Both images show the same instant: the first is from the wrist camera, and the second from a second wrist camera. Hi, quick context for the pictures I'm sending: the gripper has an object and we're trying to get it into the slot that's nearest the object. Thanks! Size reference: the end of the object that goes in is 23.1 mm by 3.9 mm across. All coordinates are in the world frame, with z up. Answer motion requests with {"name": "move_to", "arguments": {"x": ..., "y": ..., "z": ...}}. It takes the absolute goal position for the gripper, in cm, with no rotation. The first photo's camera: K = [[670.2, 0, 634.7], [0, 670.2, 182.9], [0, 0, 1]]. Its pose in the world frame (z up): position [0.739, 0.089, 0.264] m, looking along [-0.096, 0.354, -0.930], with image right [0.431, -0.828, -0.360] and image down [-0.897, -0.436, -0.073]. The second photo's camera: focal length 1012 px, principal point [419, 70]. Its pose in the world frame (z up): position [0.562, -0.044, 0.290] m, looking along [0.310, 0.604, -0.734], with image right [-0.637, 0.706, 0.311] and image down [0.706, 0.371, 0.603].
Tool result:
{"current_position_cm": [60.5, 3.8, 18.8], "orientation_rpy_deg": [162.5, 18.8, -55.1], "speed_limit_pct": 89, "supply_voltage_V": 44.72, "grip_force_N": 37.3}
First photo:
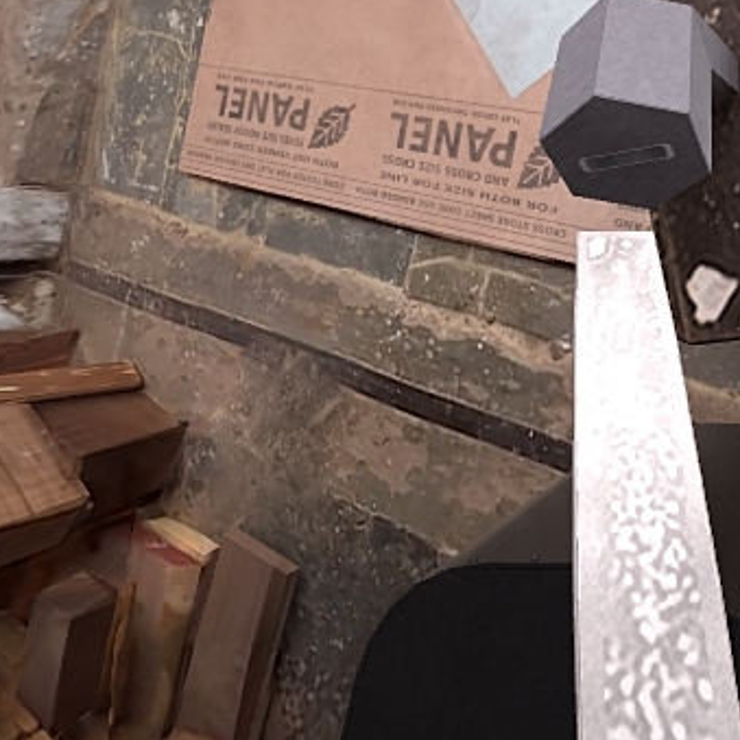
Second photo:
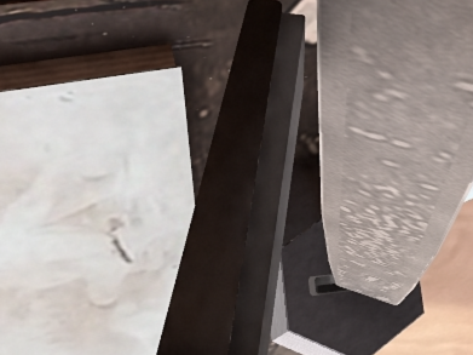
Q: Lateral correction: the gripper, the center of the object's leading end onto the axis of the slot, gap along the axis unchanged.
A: {"name": "move_to", "arguments": {"x": 60.1, "y": 3.8, "z": 18.3}}
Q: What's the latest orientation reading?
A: [162.5, 18.8, -55.1]
